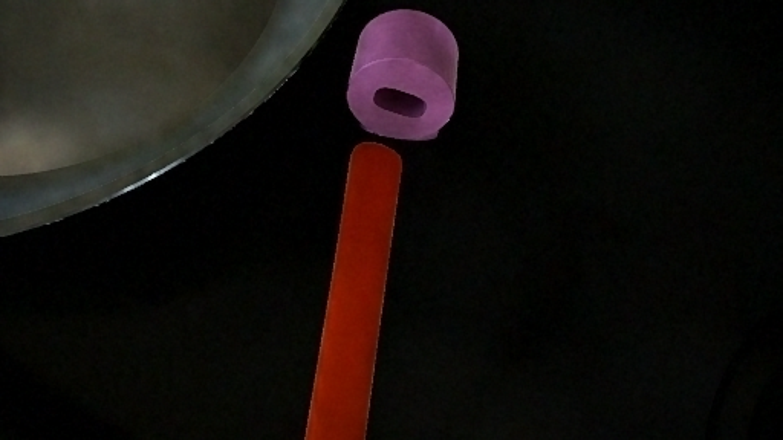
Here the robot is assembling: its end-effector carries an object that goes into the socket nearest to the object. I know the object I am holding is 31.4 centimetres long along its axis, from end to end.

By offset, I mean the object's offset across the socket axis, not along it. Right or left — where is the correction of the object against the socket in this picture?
Right
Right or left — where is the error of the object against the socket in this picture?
Left
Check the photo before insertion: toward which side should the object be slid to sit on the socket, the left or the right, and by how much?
The right, 4.5 mm
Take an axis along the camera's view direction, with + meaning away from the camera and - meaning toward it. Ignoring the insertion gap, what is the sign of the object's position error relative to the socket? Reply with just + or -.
+
